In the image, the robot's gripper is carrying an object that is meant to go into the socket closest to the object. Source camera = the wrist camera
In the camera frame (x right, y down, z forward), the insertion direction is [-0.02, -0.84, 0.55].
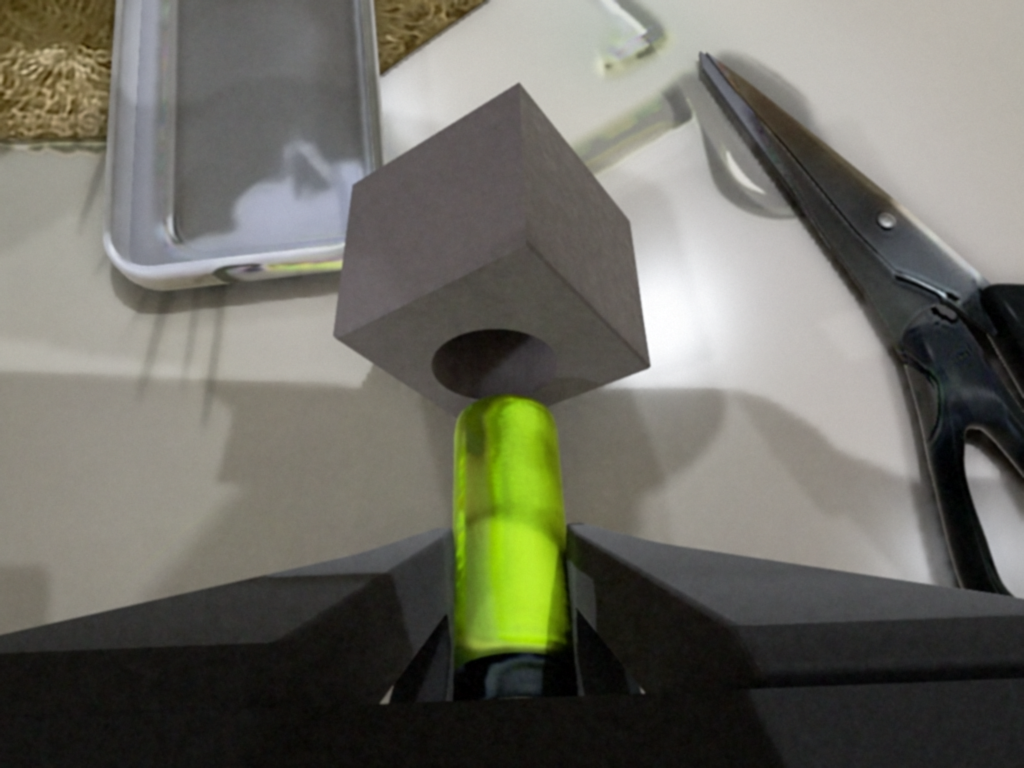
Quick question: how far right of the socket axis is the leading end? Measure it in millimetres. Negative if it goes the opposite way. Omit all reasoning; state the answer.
2
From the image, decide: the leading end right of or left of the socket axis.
Right
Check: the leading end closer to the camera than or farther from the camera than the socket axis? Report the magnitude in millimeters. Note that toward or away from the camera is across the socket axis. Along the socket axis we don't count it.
Farther, 5 mm
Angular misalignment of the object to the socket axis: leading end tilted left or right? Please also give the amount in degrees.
Left, 0.5°
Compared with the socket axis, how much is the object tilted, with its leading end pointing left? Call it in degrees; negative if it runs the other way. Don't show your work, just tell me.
0.5
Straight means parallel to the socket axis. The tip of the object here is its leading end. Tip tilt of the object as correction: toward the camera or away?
As correction, the tip should be tilted 6.3° toward the camera.
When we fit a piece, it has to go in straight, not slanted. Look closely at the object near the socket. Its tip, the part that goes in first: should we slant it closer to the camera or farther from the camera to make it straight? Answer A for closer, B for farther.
A
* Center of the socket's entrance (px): (494, 367)
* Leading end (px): (505, 421)
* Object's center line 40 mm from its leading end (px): (513, 653)
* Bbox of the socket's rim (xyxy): [431, 328, 557, 400]
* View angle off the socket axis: 55.6°
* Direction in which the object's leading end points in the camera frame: [-0.03, -0.77, 0.63]
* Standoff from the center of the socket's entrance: 8 mm
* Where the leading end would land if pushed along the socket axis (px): (504, 382)
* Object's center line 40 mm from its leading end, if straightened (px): (510, 663)
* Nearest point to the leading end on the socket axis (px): (495, 407)
